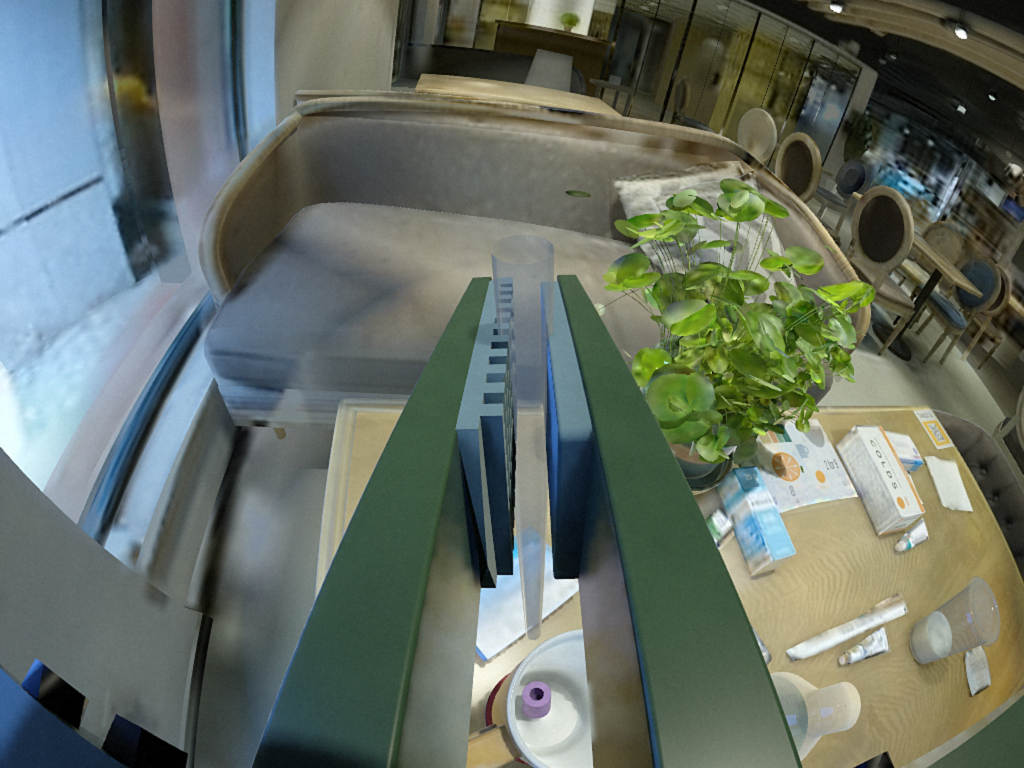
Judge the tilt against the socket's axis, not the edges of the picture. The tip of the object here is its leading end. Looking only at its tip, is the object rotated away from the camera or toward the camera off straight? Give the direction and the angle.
Away from the camera, 12°
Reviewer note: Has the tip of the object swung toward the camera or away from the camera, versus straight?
The tip has swung 12° away from the camera.
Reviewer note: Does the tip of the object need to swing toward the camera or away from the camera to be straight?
The tip needs to swing 12° toward the camera.
